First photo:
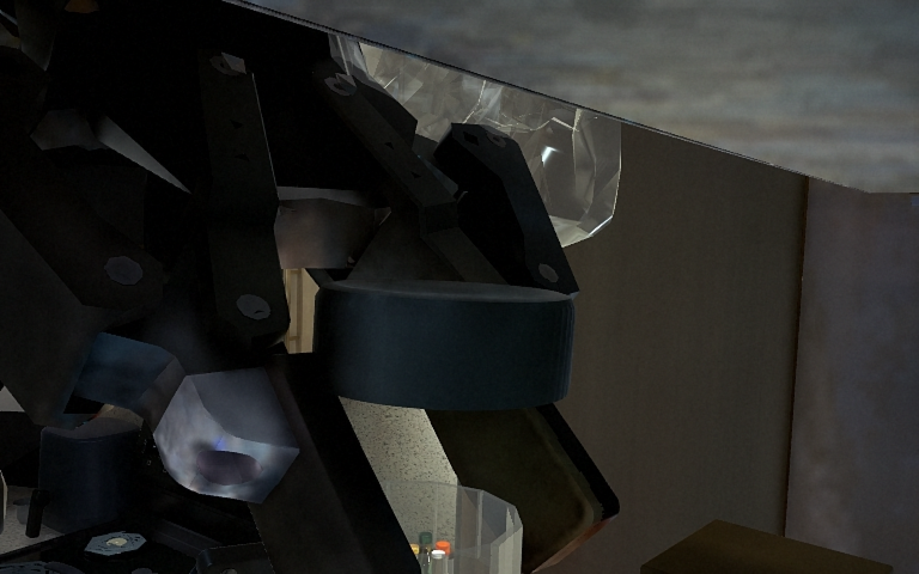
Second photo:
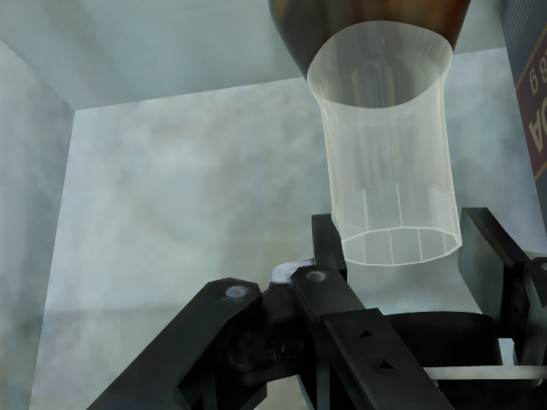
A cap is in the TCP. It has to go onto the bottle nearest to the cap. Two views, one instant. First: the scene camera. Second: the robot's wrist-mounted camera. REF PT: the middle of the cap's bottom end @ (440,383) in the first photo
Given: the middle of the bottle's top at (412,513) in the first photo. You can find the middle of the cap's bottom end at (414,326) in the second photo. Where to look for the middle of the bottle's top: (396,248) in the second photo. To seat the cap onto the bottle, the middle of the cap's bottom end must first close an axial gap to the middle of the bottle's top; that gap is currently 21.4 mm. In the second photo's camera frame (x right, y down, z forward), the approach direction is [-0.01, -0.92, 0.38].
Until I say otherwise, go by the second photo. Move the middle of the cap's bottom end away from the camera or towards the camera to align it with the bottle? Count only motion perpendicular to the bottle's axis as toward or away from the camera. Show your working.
The second photo: leading end at (414,326), bottle at (396,248)
The first photo: leading end at (440,383), bottle at (412,513)
Let g be the gap along the axis, d the offset away from the second photo's camera, and s the offset to the right in the second photo
s ≈ 2.6 mm
In the second photo it looks 21.2 mm out along the axis: 0.95 g + 0.3 d = 21.2
In the first photo it looks 3.7 mm across the axis (right is positive): 0.79 d + 0.61 s = 3.7
Solving: g = 21.5 mm, d = 2.7 mm
Answer: towards
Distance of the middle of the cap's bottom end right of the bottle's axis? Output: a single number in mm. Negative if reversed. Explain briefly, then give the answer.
Leading end at (414,326), bottle at (396,248)
Gap along the axis ≈ 21.4 mm
Pushed straight on, it lands at (406,250)
Its miss has a component of 9.3 px right
Scale that way ≈ 3.63 px/mm
Offset = 9.3 / 3.63 = 2.6 mm
Answer: 2.6
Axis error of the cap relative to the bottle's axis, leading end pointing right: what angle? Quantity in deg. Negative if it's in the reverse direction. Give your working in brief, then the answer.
Leading end at (414,326)
10 mm back along its center line: (418,364)
If it were straight, that would be at (418,364)
The difference has a component of 0.4 px right
At about 3.92 px/mm, that's 0.4 / 3.92 = 0.1 mm
Its rear end leans asin(0.1 / 10) = 1° that way, so its leading end points left
Answer: -1
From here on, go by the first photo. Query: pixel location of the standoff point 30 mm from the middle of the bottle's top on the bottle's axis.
(419,329)
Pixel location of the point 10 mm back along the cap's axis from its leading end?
(443,321)
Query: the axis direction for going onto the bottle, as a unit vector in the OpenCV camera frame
[-0.04, 1.00, 0.08]
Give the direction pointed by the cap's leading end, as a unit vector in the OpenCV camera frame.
[-0.05, 1.00, 0.07]
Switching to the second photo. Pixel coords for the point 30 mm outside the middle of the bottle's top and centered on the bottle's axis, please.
(407,358)
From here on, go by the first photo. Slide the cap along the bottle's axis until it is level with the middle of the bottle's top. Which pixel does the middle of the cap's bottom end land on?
(435,513)
